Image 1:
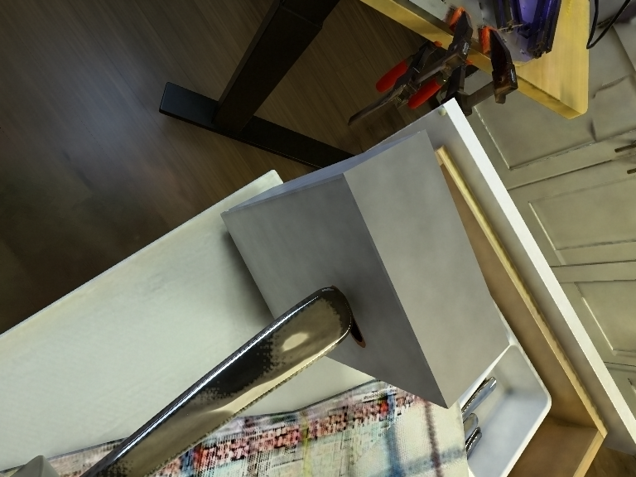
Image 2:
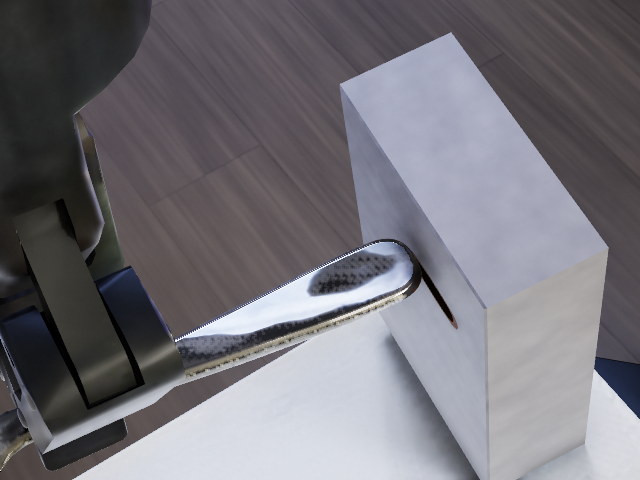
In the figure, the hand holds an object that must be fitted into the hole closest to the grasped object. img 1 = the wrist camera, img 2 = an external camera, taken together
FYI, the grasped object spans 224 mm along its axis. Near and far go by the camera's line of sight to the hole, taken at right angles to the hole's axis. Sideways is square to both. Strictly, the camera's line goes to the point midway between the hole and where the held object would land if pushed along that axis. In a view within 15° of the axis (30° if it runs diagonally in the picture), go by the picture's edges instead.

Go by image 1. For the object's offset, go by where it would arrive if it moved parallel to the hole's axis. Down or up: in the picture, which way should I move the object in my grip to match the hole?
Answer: down
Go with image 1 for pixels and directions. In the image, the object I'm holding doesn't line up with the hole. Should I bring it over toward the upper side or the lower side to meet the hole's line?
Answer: lower
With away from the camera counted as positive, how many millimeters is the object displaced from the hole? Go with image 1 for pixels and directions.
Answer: -9.2 mm
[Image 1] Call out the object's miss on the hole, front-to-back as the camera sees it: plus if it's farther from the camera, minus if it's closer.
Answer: -9.2 mm
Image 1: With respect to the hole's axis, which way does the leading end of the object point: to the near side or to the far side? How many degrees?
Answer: 2.8° to the far side
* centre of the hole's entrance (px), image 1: (347, 316)
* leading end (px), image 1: (347, 303)
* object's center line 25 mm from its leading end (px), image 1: (288, 346)
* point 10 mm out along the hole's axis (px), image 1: (326, 333)
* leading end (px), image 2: (415, 257)
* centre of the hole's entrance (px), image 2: (433, 289)
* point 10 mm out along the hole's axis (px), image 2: (399, 306)
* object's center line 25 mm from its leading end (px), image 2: (328, 296)
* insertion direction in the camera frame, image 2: [0.89, -0.43, 0.15]
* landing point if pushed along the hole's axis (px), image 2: (419, 256)
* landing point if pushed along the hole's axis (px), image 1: (350, 301)
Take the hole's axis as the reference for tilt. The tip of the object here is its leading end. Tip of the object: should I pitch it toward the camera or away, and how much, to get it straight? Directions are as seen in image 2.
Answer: Toward, 1.9°
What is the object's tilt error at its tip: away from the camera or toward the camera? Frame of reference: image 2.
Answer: The tip is off by 1.9° away from the camera.
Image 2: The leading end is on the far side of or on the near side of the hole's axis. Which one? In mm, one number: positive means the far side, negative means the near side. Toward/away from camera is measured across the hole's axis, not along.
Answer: -2.6
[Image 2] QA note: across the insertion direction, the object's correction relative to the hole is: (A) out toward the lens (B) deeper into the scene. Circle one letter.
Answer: B
